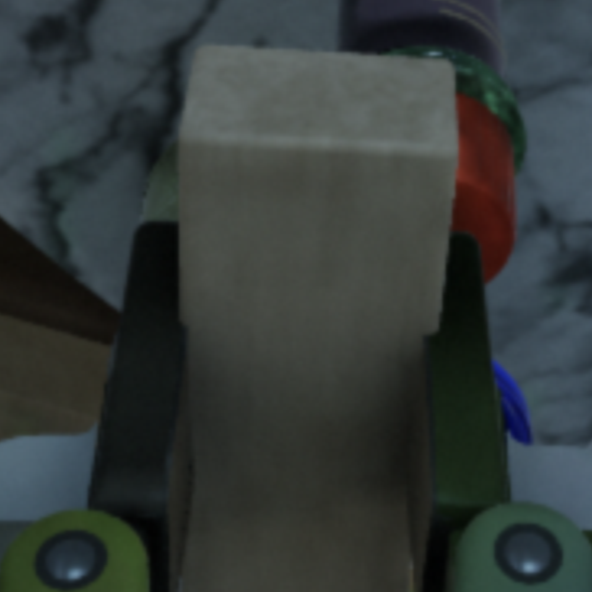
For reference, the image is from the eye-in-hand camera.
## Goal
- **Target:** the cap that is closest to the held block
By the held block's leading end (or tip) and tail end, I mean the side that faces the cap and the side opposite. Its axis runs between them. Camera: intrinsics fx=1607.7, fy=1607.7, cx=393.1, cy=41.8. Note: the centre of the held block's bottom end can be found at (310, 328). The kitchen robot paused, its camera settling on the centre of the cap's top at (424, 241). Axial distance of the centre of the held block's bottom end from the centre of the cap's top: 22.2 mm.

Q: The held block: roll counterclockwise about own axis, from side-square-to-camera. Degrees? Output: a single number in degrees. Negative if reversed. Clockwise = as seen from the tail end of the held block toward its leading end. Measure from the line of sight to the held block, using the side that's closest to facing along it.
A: -0.7
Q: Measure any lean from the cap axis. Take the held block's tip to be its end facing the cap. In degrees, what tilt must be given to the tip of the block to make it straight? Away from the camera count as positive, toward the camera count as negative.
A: -2.8°
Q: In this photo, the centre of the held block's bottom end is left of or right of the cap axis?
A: Left
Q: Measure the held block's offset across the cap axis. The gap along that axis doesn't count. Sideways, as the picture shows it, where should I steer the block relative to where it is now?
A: Further right
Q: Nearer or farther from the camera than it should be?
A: nearer
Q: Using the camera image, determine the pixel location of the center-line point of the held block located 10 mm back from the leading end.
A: (308, 396)
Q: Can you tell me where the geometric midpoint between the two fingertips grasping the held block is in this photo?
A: (308, 285)
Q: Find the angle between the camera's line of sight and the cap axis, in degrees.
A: 43.8
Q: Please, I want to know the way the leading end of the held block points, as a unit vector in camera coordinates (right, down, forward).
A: [-0.02, -0.56, 0.83]
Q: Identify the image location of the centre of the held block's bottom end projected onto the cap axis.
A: (427, 378)
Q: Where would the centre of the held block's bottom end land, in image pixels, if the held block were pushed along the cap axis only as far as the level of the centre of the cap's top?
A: (318, 192)
